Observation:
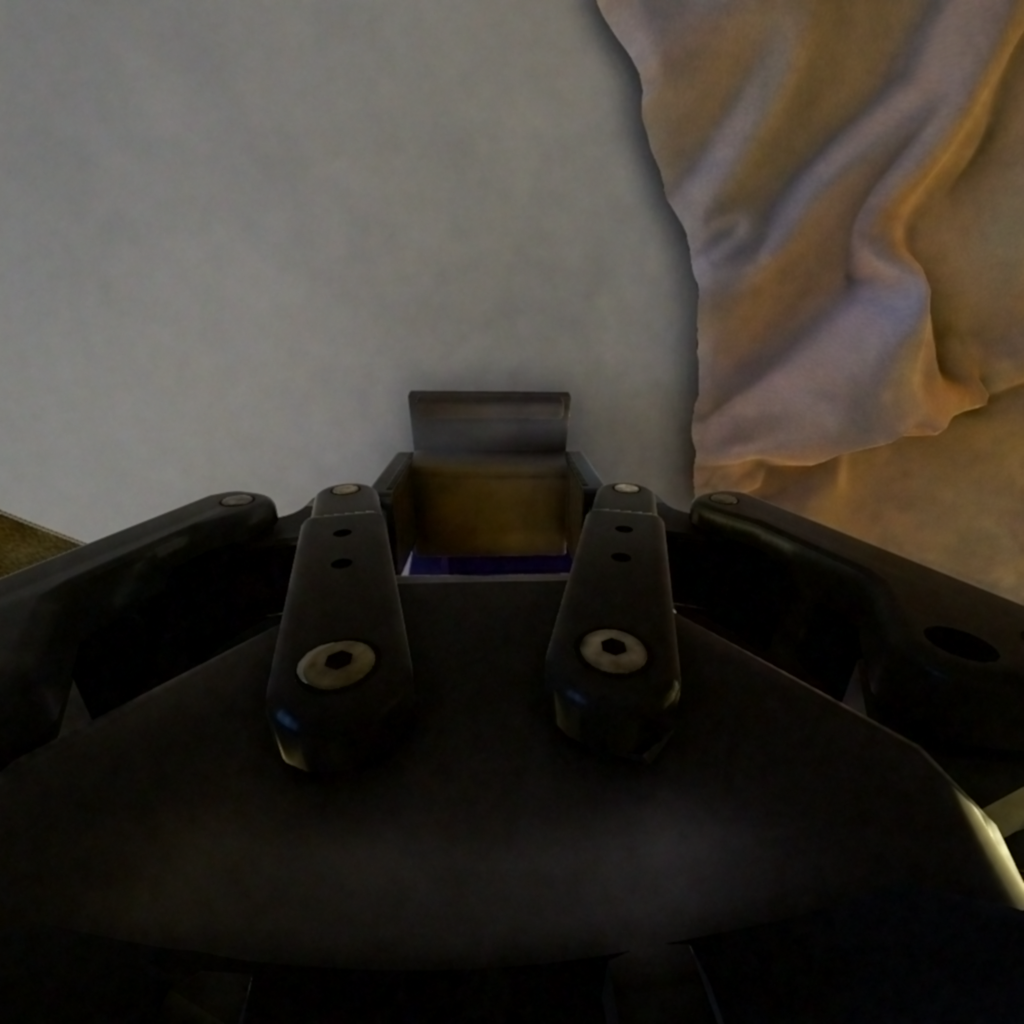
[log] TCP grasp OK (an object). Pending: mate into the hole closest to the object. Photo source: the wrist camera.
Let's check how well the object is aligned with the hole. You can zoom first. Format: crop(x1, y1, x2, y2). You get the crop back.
crop(330, 290, 690, 650)
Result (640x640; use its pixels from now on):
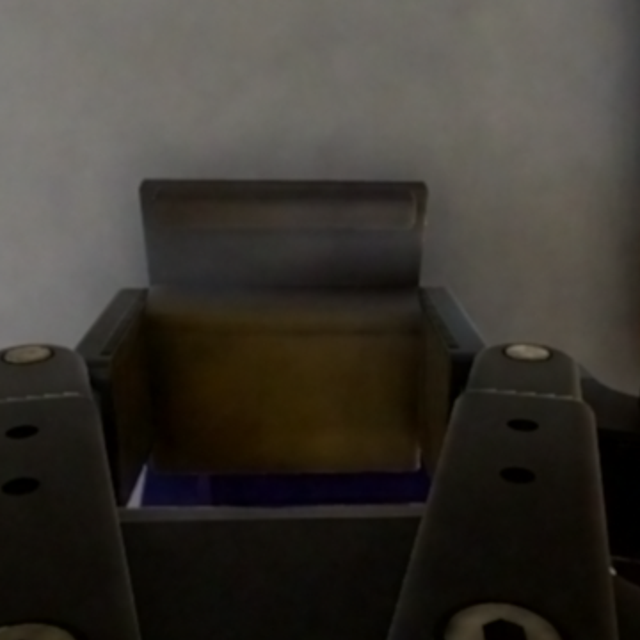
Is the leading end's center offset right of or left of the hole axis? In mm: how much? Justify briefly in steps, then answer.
Leading end at [285, 439], hole at [327, 459]
Gap along the axis ≈ 3.1 mm
Pushed straight in, it lands at [286, 452]
Its miss has a component of 41.8 px left
Scale that way ≈ 5.79 px/mm
Offset = 41.8 / 5.79 = 7.2 mm
=> Left, 7.2 mm
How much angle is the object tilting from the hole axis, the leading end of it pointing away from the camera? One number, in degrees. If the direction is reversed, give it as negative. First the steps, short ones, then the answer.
If it were straight, the object would be seen about 46° from end-on
It's seen about 51° from end-on
Its tail end leans 51 - 46 = 5° away from the camera, so its leading end points towards the camera
=> -5
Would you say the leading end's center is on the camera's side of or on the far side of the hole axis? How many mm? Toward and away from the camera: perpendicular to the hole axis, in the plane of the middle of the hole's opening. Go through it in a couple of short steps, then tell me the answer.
Leading end at [285, 439], hole at [327, 459]
Gap along the axis ≈ 3.1 mm
Pushed straight in, it lands at [286, 452]
Its miss has a component of 6.9 px away from the camera
Scale that way ≈ 4.11 px/mm
Offset = 6.9 / 4.11 = 1.7 mm
=> Far side, 1.7 mm
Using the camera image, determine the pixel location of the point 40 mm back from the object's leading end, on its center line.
[286, 219]
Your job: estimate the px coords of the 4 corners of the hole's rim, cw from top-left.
[203, 421], [444, 416], [464, 500], [195, 507]
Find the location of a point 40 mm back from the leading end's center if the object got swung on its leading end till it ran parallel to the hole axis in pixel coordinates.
[282, 231]
